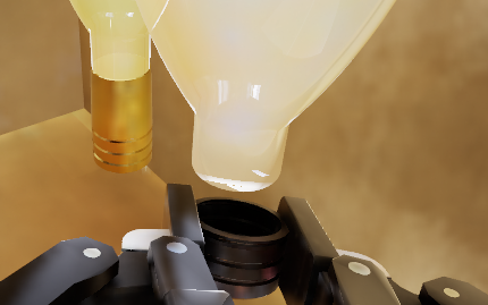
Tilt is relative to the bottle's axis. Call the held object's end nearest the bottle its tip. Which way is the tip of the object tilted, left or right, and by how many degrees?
Right, 2 degrees

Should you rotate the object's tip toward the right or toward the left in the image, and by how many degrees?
Toward the left, 2°

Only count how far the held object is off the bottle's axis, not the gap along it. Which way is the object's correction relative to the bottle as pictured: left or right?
Left

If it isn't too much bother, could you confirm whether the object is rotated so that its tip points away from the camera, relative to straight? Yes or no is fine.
Yes

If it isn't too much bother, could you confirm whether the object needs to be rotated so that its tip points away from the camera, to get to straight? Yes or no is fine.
No

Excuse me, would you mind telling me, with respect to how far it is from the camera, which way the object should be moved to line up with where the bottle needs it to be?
Farther from the camera

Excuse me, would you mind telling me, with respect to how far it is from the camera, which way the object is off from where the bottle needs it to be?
Too near the camera
